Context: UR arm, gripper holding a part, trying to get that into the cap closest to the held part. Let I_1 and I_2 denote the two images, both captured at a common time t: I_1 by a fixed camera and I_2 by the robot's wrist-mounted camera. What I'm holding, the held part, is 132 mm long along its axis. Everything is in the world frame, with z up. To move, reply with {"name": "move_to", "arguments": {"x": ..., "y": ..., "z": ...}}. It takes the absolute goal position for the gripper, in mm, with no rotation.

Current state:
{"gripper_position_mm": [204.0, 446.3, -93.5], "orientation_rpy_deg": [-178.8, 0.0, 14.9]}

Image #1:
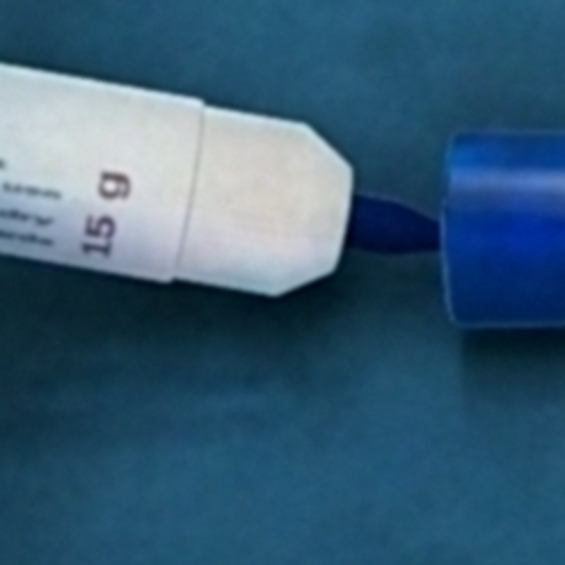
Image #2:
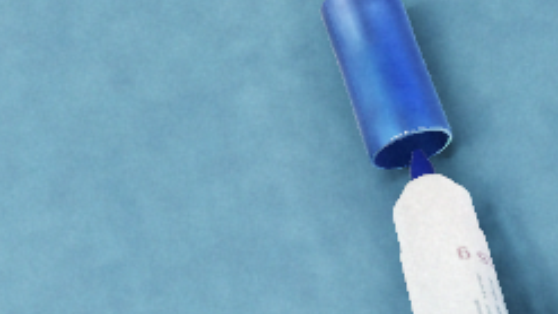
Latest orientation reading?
[-178.8, 0.0, 14.9]
